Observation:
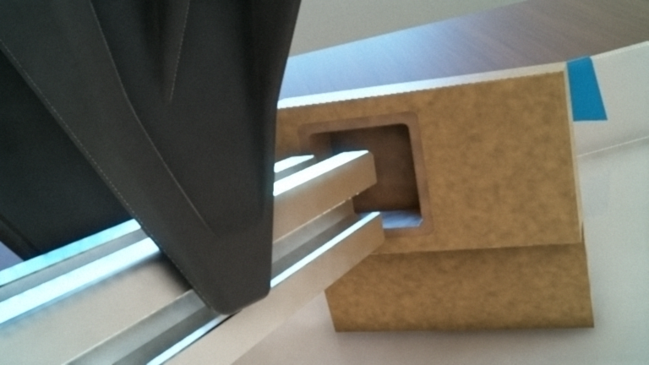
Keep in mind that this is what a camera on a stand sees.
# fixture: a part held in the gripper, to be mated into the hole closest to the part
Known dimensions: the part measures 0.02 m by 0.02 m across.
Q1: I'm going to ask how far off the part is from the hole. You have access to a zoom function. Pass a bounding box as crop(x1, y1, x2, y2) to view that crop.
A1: crop(110, 5, 470, 365)
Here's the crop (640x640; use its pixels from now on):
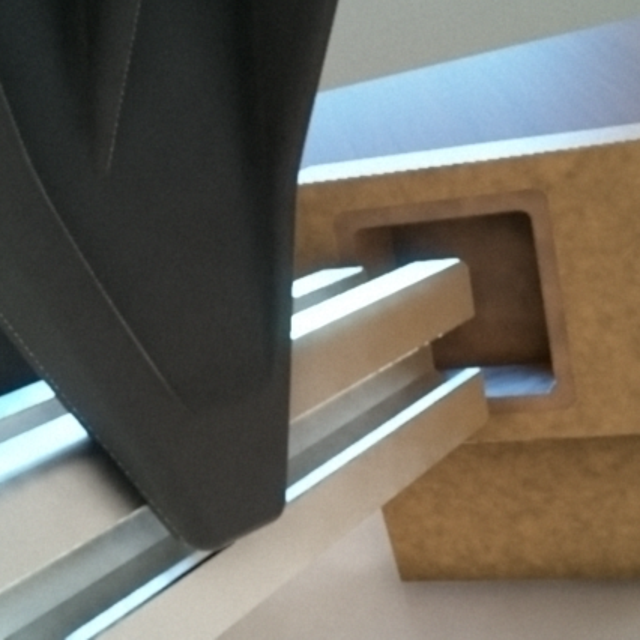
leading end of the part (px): x=401, y=347
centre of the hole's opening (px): x=453, y=309
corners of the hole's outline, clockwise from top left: x=351, y=229, x=530, y=208, x=556, y=392, x=382, y=403
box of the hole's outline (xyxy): [351, 208, 556, 403]
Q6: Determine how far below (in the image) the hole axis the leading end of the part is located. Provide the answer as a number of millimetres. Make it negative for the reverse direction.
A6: 2.4
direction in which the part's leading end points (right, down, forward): [0.41, -0.20, 0.89]
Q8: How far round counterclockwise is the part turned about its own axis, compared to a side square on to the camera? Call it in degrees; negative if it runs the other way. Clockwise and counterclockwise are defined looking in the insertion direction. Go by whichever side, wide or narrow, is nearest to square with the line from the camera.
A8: -23.5
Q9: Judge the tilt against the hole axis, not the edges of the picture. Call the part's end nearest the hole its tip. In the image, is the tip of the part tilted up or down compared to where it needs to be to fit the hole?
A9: down
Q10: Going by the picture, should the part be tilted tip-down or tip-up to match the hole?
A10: tip-up
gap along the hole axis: 10.0 mm
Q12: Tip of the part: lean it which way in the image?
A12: Left
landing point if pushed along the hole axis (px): x=425, y=325
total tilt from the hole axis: 6.1°
